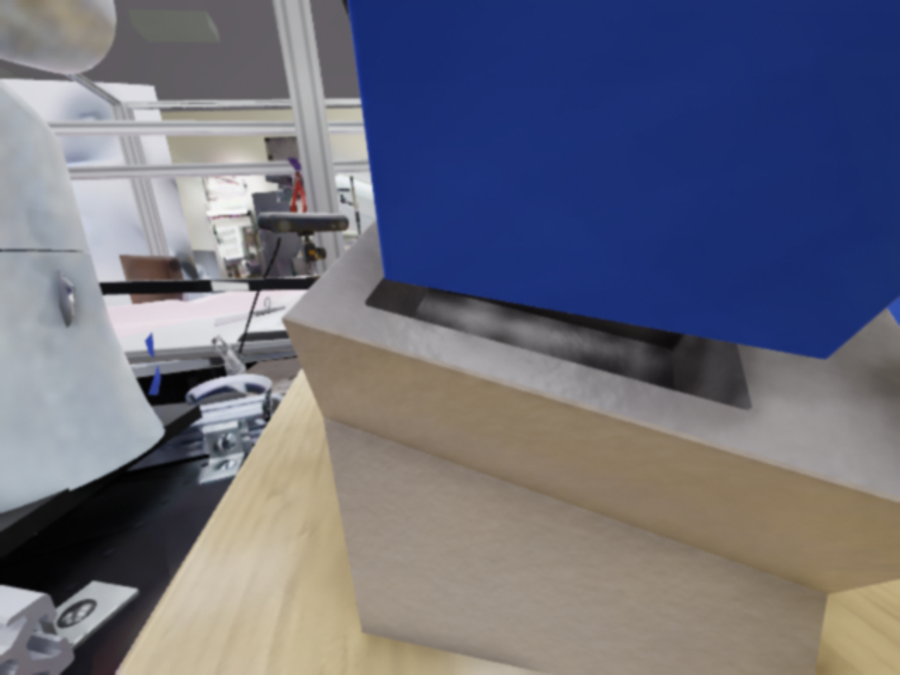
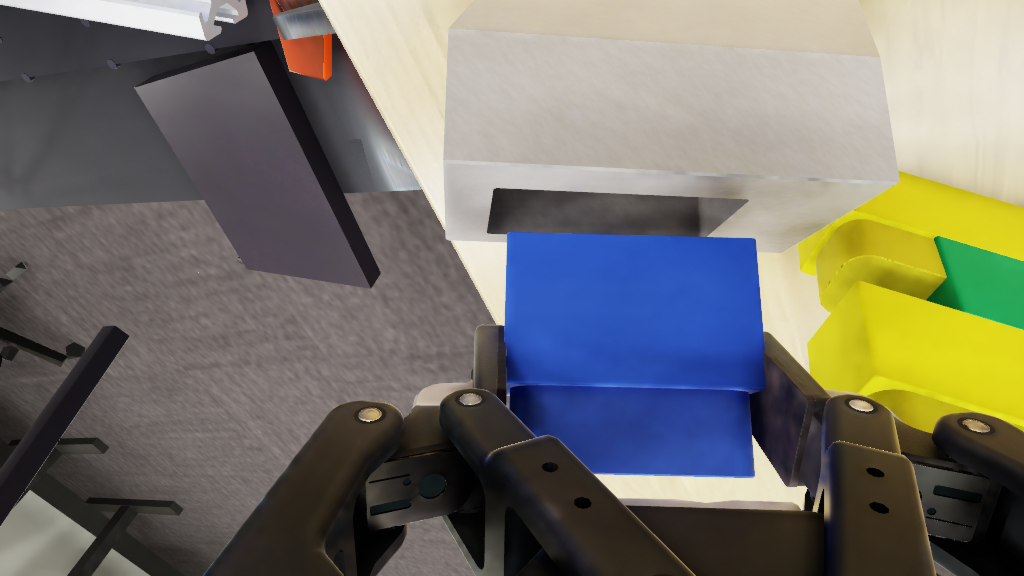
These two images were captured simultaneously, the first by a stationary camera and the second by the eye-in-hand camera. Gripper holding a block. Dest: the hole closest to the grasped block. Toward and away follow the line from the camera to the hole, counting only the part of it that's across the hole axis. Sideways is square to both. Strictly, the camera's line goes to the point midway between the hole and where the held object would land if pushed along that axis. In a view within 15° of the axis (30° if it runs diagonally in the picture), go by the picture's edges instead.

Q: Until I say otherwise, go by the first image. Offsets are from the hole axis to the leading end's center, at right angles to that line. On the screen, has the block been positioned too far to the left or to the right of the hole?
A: It has been positioned too far to the right.
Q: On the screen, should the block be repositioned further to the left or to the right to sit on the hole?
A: It should be repositioned further to the left.
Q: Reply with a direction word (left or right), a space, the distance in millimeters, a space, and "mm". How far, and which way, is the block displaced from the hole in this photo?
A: right 4 mm
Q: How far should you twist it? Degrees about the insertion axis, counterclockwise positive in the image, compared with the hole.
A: -5
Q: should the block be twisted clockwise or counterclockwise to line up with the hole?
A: clockwise
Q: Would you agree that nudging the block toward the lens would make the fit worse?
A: Yes
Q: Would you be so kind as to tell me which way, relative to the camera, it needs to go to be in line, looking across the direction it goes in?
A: Away from the camera
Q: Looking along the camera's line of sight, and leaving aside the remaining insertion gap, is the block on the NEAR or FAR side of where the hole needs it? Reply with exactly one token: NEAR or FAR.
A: NEAR
